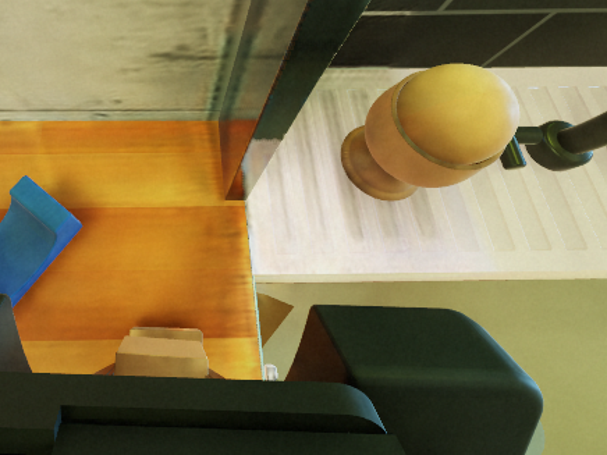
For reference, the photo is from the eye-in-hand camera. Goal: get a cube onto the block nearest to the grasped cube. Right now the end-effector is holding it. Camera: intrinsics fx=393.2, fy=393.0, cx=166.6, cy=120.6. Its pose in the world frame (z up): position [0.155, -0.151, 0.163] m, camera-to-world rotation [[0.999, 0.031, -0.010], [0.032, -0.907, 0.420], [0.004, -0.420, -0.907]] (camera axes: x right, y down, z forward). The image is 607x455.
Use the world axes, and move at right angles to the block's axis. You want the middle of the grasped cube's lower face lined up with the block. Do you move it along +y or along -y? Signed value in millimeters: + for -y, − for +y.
-2.2

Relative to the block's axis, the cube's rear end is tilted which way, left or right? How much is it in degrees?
Can't tell exactly from this view: probably between 23° left and 6° right. I'd look again from closer, or from another side.

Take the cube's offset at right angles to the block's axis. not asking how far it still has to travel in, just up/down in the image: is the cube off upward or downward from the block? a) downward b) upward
a

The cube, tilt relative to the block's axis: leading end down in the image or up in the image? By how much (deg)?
Can't tell exactly from this view: probably between 30° up and 1° up. A closer look or another angle would help.

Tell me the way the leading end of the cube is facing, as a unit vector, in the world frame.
[0.00, 0.09, -1.00]

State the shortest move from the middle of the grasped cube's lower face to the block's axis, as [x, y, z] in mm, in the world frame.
[1.8, 2.2, 0.0]

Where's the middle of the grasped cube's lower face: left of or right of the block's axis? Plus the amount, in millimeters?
1.9 mm left

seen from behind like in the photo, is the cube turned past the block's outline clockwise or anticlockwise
clockwise

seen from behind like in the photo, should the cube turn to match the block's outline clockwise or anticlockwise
anticlockwise

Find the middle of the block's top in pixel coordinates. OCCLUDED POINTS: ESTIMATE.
(164, 370)

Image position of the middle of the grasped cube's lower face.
(159, 381)

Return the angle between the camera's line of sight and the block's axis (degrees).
8

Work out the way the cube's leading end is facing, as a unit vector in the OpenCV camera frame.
[-0.01, 0.33, 0.94]

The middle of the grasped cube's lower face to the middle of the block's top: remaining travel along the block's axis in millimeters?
Can't tell exactly from nearly end-on: roughly 4 to 23 mm. A look from the side would settle it.

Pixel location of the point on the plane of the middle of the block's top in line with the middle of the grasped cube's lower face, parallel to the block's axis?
(160, 376)
